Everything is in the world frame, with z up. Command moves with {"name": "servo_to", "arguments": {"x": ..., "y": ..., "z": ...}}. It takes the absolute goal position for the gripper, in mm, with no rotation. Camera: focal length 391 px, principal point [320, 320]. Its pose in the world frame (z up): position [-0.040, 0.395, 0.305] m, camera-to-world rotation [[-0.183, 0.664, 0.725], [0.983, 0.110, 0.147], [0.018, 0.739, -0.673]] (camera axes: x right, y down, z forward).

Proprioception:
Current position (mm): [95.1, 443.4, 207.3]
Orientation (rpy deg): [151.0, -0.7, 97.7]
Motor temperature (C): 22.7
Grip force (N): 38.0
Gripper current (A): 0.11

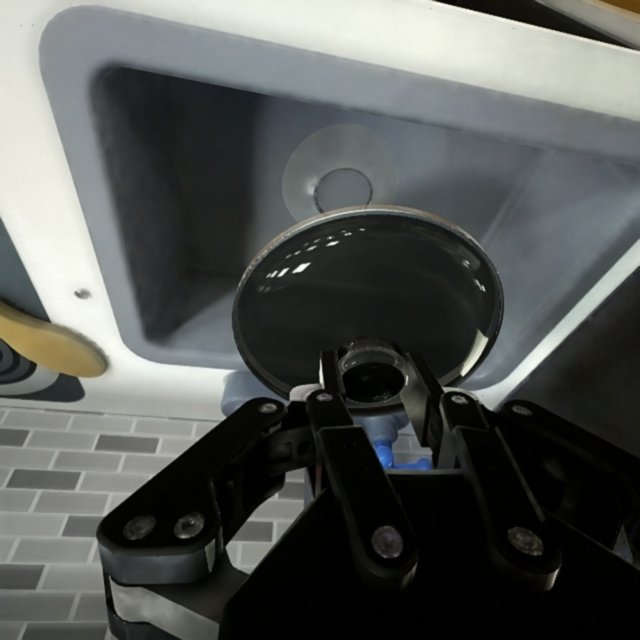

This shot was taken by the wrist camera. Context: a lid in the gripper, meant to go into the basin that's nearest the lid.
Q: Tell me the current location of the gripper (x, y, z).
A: [95.1, 443.4, 207.3]

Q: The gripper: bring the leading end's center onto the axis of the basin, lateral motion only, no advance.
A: {"name": "servo_to", "arguments": {"x": 89.3, "y": 440.9, "z": 207.3}}
